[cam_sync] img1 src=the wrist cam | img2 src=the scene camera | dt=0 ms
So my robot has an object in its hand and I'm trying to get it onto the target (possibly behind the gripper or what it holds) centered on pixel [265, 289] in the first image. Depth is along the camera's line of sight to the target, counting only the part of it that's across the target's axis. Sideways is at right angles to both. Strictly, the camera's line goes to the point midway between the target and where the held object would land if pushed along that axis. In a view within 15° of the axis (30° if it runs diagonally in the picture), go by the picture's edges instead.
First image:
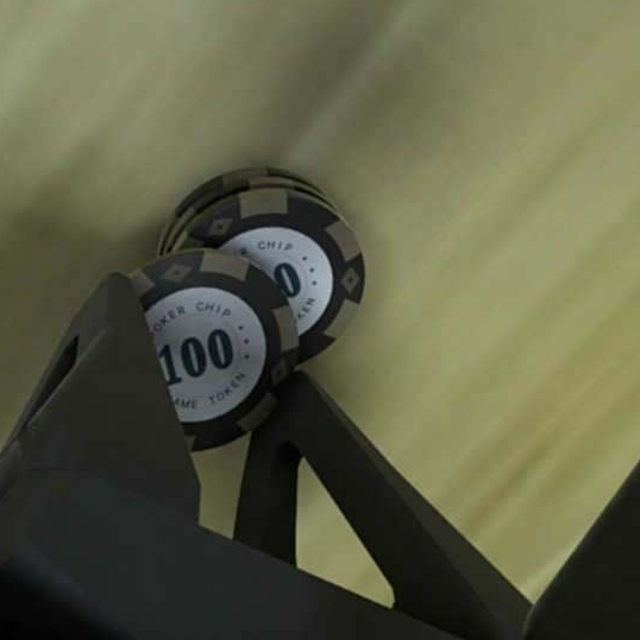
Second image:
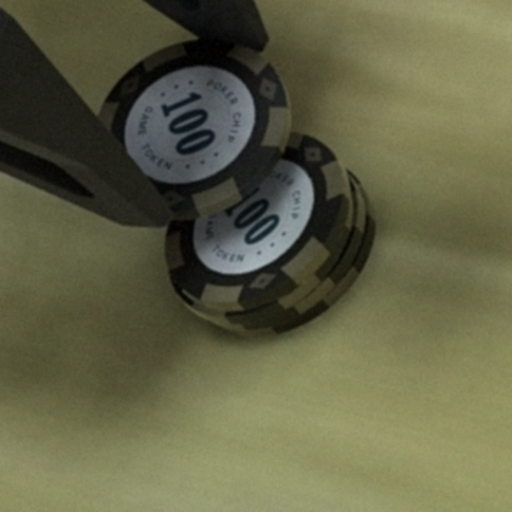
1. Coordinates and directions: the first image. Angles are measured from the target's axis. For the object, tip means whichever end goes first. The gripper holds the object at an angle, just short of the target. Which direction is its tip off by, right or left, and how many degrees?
Left, 10 degrees
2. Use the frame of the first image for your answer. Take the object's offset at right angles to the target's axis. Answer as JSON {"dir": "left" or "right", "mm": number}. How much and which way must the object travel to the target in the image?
{"dir": "right", "mm": 17}
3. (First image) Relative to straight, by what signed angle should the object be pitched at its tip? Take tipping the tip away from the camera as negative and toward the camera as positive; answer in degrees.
+9°
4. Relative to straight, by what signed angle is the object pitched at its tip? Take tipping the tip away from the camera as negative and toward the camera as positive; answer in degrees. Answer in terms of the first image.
-9°
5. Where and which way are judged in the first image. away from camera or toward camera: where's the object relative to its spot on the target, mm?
away from camera, 2 mm
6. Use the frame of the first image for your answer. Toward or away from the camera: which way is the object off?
Away from the camera
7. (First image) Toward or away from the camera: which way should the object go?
Toward the camera
